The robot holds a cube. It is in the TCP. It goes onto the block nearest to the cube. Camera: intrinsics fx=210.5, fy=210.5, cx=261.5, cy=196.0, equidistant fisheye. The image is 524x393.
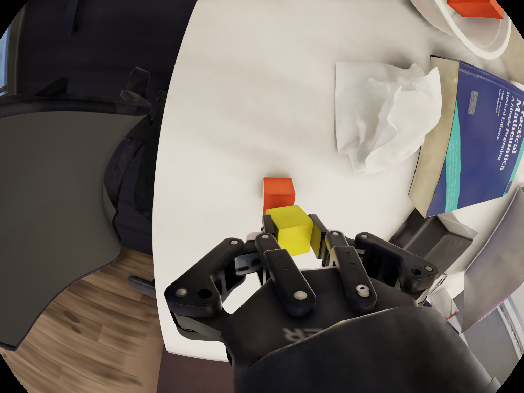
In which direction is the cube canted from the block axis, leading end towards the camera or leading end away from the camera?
away

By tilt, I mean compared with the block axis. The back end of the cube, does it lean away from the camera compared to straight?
No

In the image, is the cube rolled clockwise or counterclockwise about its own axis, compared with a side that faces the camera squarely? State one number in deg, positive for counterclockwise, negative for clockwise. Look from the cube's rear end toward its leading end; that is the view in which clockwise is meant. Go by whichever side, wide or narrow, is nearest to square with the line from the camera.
-31.5

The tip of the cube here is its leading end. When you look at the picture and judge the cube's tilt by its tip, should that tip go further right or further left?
The tip should go further right.

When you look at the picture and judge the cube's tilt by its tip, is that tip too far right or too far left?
The tip is too far left.

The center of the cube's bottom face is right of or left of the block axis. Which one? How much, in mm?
right, 0.1 mm

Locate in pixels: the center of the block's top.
(278, 206)

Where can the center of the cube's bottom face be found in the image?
(281, 221)

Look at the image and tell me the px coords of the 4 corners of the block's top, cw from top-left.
(263, 193), (296, 193), (292, 217), (262, 218)

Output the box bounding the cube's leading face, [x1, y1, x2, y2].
[265, 204, 297, 238]

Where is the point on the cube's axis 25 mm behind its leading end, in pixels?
(292, 238)

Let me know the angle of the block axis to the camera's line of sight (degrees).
39.2°

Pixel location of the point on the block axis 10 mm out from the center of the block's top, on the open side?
(279, 213)

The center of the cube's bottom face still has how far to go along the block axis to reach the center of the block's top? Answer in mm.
21.3 mm

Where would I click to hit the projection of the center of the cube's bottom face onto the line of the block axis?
(281, 221)

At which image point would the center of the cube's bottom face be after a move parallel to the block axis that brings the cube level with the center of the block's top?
(279, 206)
